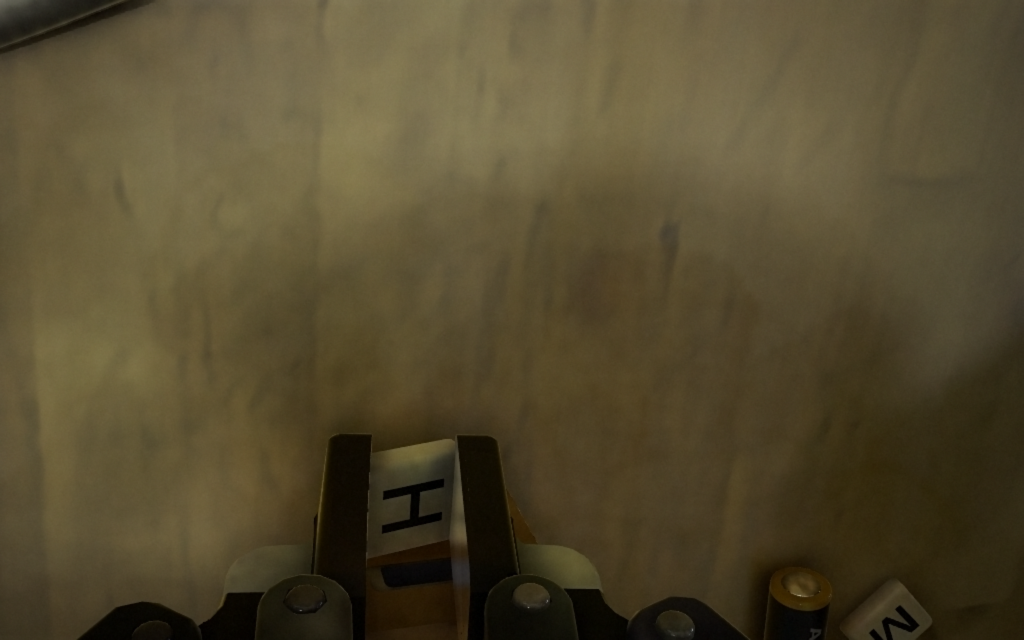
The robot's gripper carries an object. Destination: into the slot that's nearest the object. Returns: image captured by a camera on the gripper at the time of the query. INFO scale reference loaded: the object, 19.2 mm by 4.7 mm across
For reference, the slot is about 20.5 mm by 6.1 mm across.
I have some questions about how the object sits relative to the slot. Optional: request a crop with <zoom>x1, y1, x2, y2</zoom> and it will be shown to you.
<zoom>250, 340, 550, 640</zoom>
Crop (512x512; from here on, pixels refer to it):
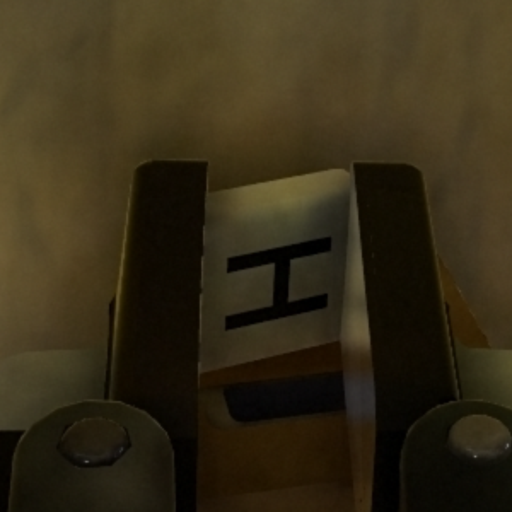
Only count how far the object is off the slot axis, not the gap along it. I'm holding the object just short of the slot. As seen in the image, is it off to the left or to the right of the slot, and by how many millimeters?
To the left, 6.4 mm
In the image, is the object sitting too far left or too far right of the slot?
Left
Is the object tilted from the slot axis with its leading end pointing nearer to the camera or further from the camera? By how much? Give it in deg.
3.6° further
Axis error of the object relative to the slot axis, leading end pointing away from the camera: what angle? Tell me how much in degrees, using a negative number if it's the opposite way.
+3.6
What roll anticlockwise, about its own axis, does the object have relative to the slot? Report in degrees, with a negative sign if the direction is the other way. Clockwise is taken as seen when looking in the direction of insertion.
+9.6
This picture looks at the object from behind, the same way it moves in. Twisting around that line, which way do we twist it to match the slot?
Clockwise.
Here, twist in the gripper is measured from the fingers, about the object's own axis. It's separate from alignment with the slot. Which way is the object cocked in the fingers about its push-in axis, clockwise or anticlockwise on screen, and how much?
anticlockwise, 20.7°
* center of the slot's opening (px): (323, 394)
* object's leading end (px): (264, 347)
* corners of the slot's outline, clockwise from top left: (221, 389), (408, 366), (424, 400), (232, 424)
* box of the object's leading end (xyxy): [169, 315, 356, 382]
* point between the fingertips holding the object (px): (274, 236)
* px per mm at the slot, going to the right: 9.5
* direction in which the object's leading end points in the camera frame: [-0.09, 0.90, 0.43]
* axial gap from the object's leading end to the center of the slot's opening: 5.5 mm
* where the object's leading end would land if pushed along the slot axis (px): (262, 391)
